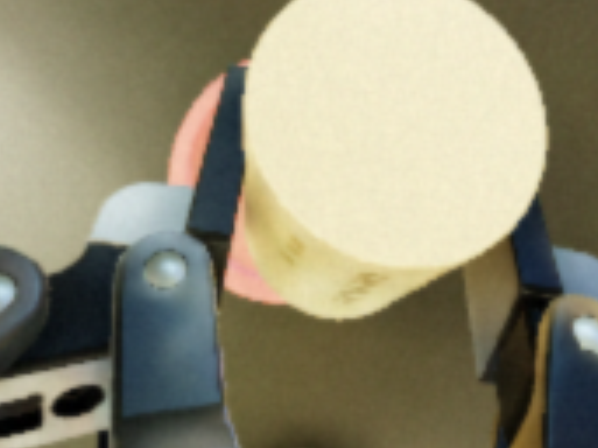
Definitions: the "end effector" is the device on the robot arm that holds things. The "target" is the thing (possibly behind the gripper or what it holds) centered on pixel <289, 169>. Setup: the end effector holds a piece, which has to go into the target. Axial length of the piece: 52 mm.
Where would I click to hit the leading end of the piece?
(337, 213)

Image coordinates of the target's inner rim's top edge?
(293, 67)

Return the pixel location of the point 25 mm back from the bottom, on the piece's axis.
(363, 167)

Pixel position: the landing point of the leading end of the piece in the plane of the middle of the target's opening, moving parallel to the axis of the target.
(332, 212)

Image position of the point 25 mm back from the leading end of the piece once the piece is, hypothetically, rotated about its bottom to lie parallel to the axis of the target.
(345, 214)

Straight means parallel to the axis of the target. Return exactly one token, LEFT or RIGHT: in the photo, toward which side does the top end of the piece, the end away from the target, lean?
RIGHT

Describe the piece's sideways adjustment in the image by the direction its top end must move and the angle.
Left, 7°

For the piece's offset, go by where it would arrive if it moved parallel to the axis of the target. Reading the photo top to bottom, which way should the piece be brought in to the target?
Toward the top

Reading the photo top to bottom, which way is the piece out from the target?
Toward the bottom

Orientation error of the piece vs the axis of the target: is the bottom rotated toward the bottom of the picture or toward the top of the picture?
down

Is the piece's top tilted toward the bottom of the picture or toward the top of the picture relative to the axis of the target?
up
